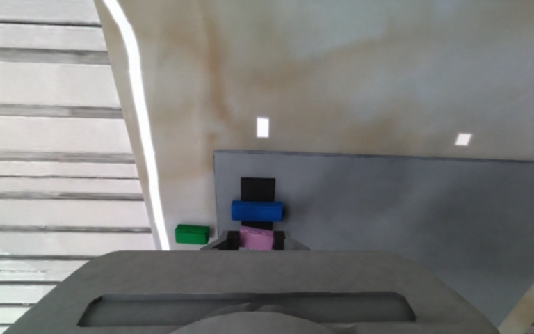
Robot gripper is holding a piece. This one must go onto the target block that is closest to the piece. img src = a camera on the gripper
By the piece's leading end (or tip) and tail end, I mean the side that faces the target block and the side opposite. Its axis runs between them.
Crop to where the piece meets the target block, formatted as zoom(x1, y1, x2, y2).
zoom(210, 180, 310, 280)
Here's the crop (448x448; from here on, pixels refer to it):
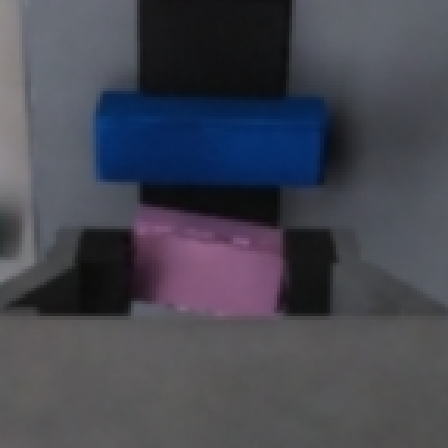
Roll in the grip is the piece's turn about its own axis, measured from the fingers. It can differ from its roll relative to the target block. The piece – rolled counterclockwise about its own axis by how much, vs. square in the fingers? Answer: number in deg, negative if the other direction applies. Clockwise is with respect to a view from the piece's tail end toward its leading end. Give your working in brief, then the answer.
Across its leading end, its midline runs from [132, 241] to [281, 267]
Square in the fingers, that would run from [131, 254] to [283, 254]
So it's rolled about 10° clockwise
Answer: -10
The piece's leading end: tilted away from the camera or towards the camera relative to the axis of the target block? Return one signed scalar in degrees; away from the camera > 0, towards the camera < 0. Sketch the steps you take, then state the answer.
If it were straight, the piece would be seen about 42° from end-on
It's seen about 21° from end-on
Its tail end leans 42 - 21 = 21° towards the camera, so its leading end points away from the camera
Answer: 21
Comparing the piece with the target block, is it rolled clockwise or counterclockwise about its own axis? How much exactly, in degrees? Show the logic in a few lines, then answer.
Across its leading end, its midline runs from [132, 241] to [281, 267]
Matched to the target block, that would run from [131, 252] to [282, 255]
So it's rolled about 9° clockwise
Answer: 9 deg clockwise
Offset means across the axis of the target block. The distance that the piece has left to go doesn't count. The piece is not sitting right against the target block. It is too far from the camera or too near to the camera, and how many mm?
Too far from the camera, by 21.4 mm.
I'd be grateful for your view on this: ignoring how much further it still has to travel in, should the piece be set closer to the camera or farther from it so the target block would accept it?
closer
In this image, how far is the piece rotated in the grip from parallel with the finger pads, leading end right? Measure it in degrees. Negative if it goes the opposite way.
0
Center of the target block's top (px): [210, 157]
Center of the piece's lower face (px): [207, 254]
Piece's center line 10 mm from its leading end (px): [206, 273]
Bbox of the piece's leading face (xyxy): [125, 204, 288, 303]
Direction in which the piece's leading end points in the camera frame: [-0.04, -0.03, 1.00]
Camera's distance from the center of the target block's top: 18.4 cm
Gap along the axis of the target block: 4.0 mm
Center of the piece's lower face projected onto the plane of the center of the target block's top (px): [208, 241]
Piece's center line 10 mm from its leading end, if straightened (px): [205, 289]
